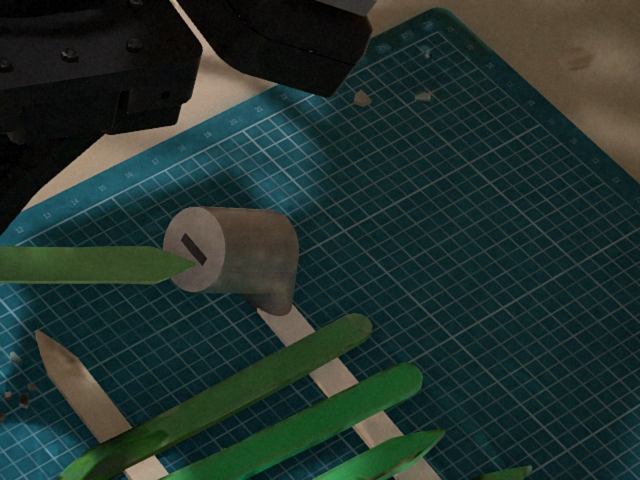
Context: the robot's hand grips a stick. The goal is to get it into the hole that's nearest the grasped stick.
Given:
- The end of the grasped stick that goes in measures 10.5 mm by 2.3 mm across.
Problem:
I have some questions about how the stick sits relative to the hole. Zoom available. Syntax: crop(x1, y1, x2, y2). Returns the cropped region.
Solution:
crop(100, 150, 280, 330)
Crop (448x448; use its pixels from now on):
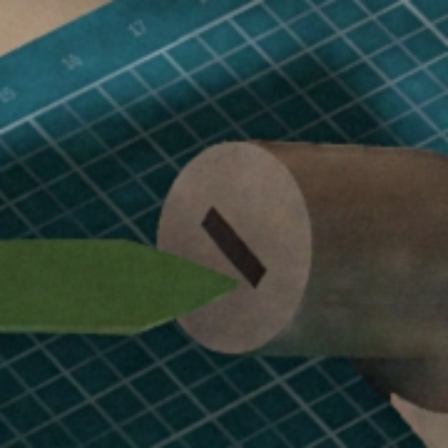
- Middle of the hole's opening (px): [233, 247]
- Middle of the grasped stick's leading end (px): [233, 286]
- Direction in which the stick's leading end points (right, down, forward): [0.77, 0.01, 0.63]
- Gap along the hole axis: 1.8 mm
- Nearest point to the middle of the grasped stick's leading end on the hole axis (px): [222, 247]
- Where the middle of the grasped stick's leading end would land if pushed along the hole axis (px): [244, 287]
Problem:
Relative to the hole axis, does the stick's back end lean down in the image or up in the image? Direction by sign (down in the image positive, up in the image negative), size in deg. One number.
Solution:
+1
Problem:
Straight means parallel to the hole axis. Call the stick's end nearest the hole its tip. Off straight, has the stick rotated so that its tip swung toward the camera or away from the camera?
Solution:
Toward the camera
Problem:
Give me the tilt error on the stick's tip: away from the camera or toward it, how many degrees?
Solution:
Toward the camera, 11°
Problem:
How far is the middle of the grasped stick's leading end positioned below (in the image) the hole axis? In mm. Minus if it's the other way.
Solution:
+4.4
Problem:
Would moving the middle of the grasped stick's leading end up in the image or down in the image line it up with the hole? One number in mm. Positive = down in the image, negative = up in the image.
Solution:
-4.4
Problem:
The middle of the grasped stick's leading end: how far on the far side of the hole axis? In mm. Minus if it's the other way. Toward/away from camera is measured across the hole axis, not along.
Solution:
-1.9
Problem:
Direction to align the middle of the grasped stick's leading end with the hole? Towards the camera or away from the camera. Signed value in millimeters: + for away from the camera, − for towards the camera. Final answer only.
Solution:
+1.9
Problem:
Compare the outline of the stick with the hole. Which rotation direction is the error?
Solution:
Clockwise
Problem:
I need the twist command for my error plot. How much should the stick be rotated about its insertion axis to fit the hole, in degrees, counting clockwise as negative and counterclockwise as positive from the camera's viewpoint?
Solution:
27°
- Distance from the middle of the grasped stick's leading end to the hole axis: 4.8 mm
